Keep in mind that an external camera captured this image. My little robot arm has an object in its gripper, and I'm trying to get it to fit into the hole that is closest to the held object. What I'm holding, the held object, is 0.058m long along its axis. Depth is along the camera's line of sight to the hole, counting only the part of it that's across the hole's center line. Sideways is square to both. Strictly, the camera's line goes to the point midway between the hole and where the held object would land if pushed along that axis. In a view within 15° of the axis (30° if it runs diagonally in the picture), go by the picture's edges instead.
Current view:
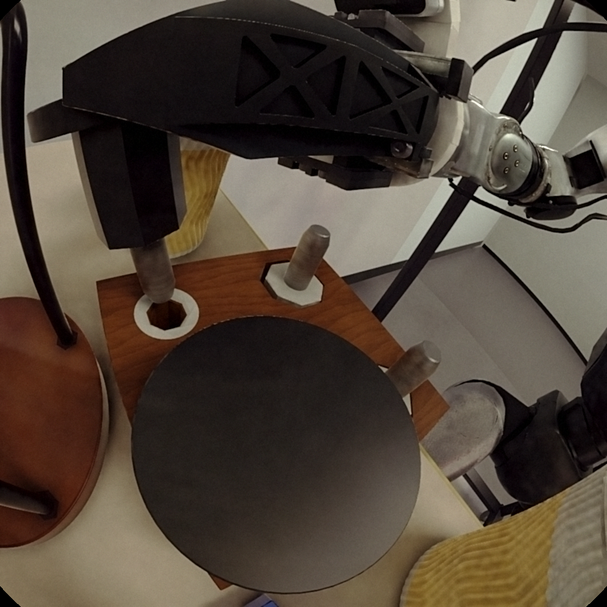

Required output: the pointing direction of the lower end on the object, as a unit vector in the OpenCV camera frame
[-0.09, 0.71, 0.70]

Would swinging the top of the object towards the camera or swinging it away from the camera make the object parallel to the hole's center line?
Towards

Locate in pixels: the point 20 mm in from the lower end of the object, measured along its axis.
(145, 237)

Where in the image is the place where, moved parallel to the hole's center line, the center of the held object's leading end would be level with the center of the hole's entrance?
(162, 303)

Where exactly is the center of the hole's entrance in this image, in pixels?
(166, 311)

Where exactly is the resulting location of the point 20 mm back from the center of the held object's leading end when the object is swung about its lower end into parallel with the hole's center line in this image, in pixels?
(162, 239)

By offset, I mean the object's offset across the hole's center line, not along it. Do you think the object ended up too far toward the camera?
No

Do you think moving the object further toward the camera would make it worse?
No

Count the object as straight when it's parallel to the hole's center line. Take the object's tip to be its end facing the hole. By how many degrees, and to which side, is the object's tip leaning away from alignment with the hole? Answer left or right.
13 degrees, right

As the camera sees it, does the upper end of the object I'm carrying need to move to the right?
Yes

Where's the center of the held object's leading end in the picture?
(162, 295)

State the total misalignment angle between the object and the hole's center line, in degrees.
14
